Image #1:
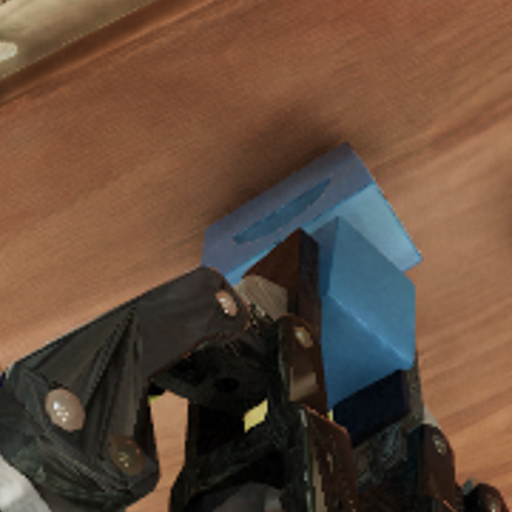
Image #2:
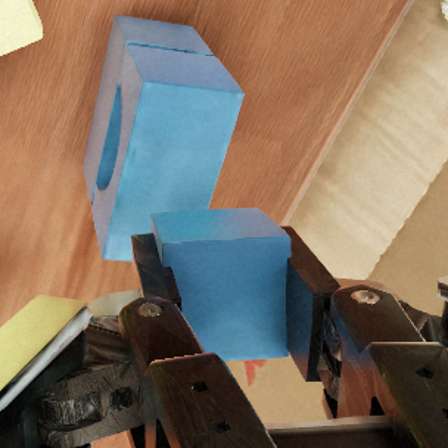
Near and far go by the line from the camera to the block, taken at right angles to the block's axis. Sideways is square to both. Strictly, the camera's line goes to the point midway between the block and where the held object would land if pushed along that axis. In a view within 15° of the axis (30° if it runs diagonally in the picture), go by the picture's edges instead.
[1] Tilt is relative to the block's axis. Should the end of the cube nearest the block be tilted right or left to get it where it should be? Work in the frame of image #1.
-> left
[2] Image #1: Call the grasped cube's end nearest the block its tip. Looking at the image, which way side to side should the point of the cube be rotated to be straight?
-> Left
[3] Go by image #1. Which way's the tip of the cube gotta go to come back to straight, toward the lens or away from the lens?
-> Away
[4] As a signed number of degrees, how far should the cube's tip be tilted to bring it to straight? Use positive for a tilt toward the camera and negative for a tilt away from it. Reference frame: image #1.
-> -15°
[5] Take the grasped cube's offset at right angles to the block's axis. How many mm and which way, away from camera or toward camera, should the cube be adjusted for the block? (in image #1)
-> 9.2 mm away from the camera.
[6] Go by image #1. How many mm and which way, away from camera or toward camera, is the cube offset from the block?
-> 9.2 mm toward the camera.
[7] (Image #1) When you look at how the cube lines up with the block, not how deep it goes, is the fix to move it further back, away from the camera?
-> Yes
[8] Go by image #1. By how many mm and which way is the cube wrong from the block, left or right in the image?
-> 6.4 mm right
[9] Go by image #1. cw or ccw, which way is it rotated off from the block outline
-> ccw
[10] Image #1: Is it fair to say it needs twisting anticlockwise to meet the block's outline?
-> No
